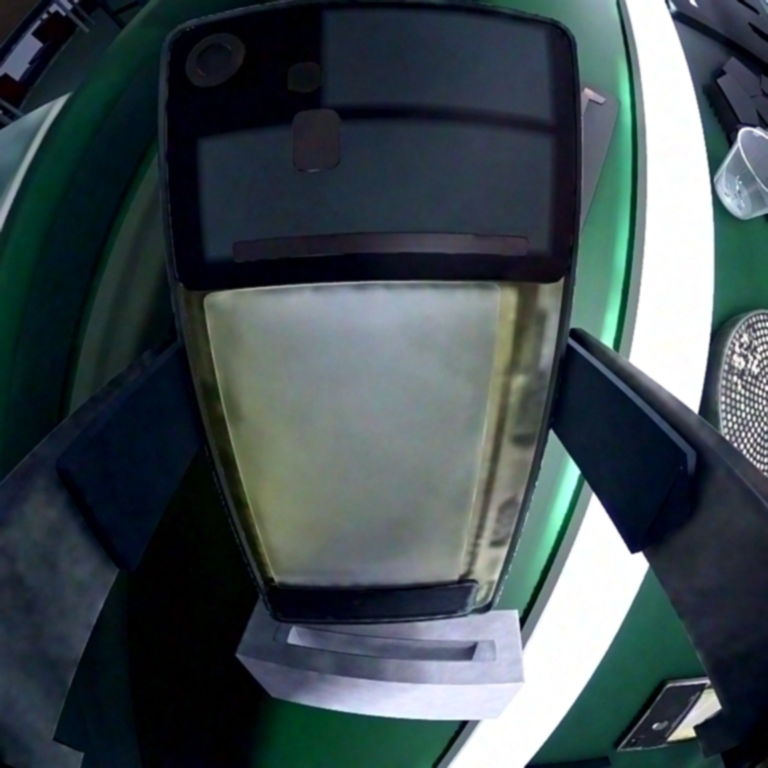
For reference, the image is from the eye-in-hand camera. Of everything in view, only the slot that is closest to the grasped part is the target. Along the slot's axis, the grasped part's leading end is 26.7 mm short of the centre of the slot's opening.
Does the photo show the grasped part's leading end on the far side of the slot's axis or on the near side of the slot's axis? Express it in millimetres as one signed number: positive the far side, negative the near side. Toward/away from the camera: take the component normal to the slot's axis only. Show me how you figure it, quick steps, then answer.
Leading end at (383, 615), slot at (382, 647)
Gap along the axis ≈ 26.7 mm
Pushed straight in, it lands at (386, 646)
Its miss has a component of 0.6 px to the far side
Scale that way ≈ 2.11 px/mm
Offset = 0.6 / 2.11 = 0.3 mm
Answer: 0.3

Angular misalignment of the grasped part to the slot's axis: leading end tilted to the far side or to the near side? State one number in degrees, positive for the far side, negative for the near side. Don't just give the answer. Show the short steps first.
If it were straight, the grasped part would be seen about 30° from end-on
It's seen about 29° from end-on
Its rear end leans 30 - 29 = 1° to the near side, so its leading end points to the far side
Answer: 1

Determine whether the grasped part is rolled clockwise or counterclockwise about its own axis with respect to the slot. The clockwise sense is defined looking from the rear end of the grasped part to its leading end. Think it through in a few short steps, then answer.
Across its leading end, its midline runs from (277, 614) to (487, 605)
Matched to the slot, that would run from (281, 600) to (489, 620)
So it's rolled about 10° counterclockwise
Answer: Counterclockwise

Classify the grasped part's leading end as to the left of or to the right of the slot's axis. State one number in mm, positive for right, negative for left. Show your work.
Leading end at (383, 615), slot at (382, 647)
Gap along the axis ≈ 26.7 mm
Pushed straight in, it lands at (386, 646)
Its miss has a component of 4.4 px right
Scale that way ≈ 2.52 px/mm
Offset = 4.4 / 2.52 = 1.7 mm
Answer: 1.7

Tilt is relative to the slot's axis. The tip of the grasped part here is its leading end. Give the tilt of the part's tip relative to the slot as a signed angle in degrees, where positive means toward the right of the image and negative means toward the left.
-2°

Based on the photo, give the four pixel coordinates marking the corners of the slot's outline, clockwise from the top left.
(292, 625), (480, 641), (480, 660), (286, 642)

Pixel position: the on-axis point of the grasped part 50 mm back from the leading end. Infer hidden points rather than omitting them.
(380, 520)

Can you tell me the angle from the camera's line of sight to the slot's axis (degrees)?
25 degrees

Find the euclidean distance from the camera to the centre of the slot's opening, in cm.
16.2 cm

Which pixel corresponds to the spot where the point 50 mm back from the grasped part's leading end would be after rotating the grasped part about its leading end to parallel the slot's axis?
(373, 519)

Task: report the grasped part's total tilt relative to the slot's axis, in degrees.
2 degrees
